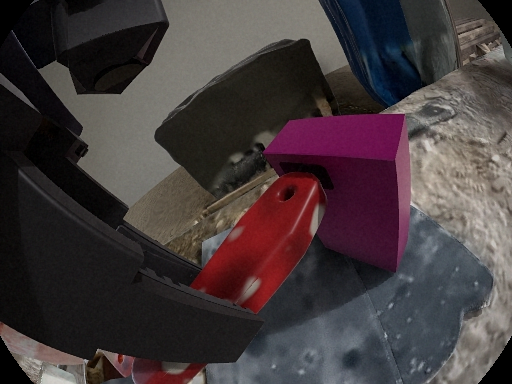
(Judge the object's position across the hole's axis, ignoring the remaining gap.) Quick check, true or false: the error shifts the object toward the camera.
True

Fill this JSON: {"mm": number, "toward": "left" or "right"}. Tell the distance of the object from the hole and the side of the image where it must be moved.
{"mm": 2.3, "toward": "left"}

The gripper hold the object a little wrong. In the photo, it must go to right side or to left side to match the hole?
Left side

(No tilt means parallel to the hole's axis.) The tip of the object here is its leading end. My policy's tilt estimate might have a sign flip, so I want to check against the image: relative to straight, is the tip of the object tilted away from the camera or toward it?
The tip is tilted away from the camera.

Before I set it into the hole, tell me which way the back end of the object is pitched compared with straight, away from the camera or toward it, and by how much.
Toward the camera by 2.8°

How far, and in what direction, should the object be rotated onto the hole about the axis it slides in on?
3.0 degrees clockwise

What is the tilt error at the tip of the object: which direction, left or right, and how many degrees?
Right, 1.7°
